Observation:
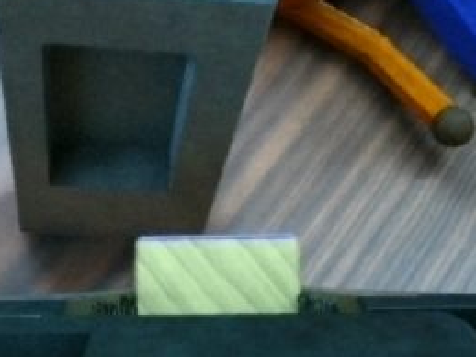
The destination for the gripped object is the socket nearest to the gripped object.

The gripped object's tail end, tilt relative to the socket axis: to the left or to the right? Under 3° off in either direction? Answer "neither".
neither
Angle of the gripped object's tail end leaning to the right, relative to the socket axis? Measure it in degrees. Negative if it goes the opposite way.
1
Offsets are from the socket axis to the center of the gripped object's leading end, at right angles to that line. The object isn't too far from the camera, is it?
Yes, it is.
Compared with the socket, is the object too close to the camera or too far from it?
Too far
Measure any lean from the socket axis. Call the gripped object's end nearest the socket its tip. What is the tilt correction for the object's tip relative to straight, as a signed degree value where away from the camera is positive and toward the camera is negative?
+8°
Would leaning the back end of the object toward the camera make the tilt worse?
No
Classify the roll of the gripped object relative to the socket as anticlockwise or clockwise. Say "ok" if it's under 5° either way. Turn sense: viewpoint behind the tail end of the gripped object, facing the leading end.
anticlockwise
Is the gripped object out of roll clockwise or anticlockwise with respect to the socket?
anticlockwise
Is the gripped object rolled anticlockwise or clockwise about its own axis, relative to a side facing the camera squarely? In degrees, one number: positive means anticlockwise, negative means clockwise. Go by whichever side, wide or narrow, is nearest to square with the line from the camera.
1
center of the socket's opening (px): x=113, y=128
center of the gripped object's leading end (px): x=220, y=271
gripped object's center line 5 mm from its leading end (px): x=220, y=294
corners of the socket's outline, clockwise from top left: x=41, y=42, x=197, y=54, x=168, y=192, x=48, y=185
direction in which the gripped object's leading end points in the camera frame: [0.00, -0.91, 0.42]
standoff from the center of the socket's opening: 33 mm
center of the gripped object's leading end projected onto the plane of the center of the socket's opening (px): x=218, y=146
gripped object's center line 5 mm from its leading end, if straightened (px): x=220, y=293
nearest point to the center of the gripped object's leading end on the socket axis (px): x=105, y=255
